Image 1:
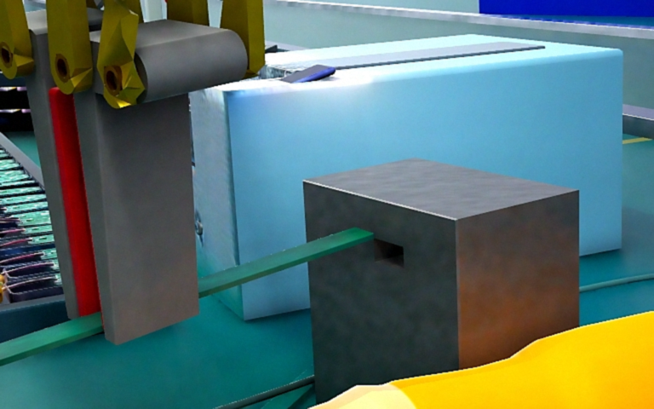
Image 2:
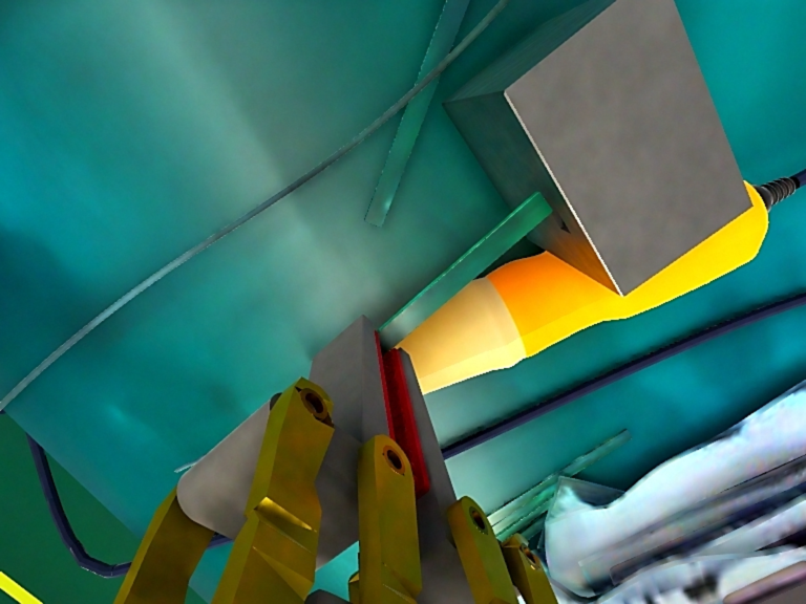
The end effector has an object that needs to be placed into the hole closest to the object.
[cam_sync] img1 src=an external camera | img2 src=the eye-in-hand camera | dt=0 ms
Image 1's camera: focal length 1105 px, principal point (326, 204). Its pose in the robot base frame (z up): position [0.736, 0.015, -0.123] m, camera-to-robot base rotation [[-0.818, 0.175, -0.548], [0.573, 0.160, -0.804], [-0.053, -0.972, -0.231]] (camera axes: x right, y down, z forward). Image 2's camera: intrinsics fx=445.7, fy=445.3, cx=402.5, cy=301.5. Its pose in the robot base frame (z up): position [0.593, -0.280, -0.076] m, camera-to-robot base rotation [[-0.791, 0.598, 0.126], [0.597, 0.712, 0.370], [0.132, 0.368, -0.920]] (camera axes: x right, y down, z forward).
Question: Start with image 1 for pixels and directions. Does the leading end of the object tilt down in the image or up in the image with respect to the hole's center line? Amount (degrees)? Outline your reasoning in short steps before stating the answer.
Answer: Leading end at (364, 232)
50 mm back along its center line: (219, 281)
If it were straight, that would be at (209, 269)
The difference has a component of 14.0 px down in the image
At about 3.93 px/mm, that's 14.0 / 3.93 = 3.6 mm
Its rear end leans asin(3.6 / 50) = 4° that way, so its leading end points up in the image
So: 4° up
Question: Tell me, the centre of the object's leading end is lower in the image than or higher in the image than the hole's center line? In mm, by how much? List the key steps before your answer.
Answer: Leading end at (364, 232), hole at (388, 254)
Gap along the axis ≈ 1.9 mm
Pushed straight in, it lands at (370, 231)
Its miss has a component of 26.5 px up in the image
Scale that way ≈ 3.58 px/mm
Offset = 26.5 / 3.58 = 7.4 mm
So: 7.4 mm higher
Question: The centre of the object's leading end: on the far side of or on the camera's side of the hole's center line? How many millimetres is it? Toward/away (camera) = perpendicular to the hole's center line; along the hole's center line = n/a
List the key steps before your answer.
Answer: Image 1: leading end at (364, 232), hole at (388, 254)
Image 2: leading end at (545, 200), hole at (555, 214)
Let g be the gap along the axis, d the offset away from image 1's camera, and s the offset downward in image 1
s ≈ -7.4 mm
In image 1 it looks 4.9 mm out along the axis: 0.81 g + 0.58 d + 0.01 s = 4.9
In image 2 it looks -5.2 mm across the axis (down is positive): -1.0 d - 0.1 s = -5.2
Solving: g = 1.9 mm, d = 5.9 mm
So: 5.9 mm to the far side
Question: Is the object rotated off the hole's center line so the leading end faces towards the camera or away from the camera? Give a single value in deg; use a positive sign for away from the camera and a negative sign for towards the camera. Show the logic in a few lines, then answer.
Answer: Leading end at (364, 232)
50 mm back along its center line: (219, 281)
If it were straight, that would be at (209, 269)
The difference has a component of 6.7 px towards the camera
At about 1.78 px/mm, that's 6.7 / 1.78 = 3.8 mm
Its rear end leans asin(3.8 / 50) = 4° that way, so its leading end points away from the camera
So: +4
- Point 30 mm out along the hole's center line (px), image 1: (298, 277)
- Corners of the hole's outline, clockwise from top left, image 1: (373, 237), (403, 246), (404, 271), (374, 261)
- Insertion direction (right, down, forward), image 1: [0.82, -0.17, 0.55]
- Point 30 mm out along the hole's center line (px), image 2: (477, 273)
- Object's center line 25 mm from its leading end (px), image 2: (480, 257)
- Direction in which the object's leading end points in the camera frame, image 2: [0.74, -0.65, -0.20]
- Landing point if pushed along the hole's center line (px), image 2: (550, 196)
